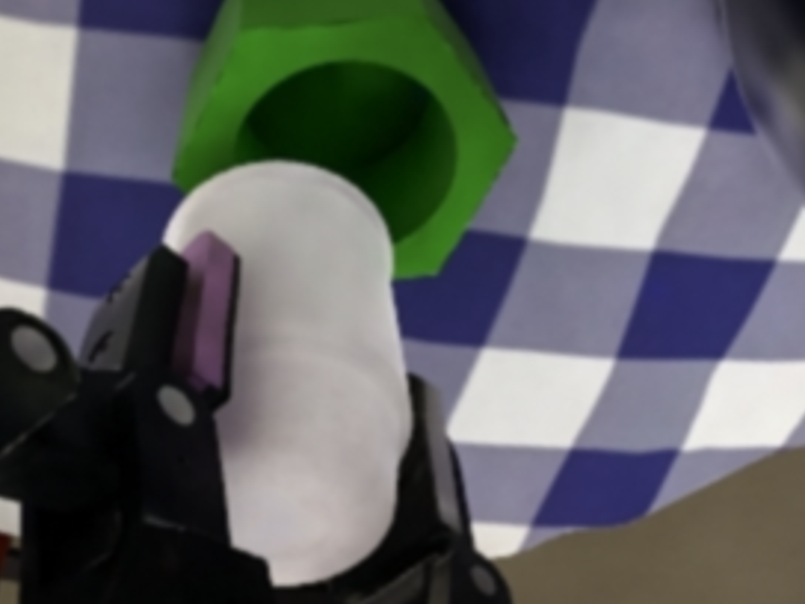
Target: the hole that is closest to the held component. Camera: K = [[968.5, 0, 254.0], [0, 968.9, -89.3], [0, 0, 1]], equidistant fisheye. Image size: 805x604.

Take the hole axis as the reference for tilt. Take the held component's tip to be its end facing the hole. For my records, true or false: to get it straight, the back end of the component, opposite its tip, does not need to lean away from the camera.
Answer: False
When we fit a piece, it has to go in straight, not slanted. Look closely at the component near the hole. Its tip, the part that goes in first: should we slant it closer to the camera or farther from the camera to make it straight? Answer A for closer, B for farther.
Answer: A
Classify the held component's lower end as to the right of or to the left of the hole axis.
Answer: Left
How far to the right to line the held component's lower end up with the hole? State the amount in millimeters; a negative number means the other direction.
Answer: 14.8
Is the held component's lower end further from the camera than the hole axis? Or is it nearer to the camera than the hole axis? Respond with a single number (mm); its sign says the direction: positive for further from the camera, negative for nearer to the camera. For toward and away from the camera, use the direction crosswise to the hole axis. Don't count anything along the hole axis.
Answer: 12.7
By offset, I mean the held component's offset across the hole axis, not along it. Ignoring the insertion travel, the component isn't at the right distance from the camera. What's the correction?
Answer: Bring it closer to the camera.
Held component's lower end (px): x=276, y=263
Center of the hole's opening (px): x=345, y=163
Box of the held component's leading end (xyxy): [161, 160, 391, 354]
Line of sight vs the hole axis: 30 degrees
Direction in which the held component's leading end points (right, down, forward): [0.01, -0.18, 0.98]
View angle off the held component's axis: 31 degrees
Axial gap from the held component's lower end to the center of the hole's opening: 14.9 mm
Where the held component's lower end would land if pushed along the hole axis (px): x=276, y=222
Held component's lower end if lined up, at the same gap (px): x=351, y=202
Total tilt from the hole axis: 4 degrees
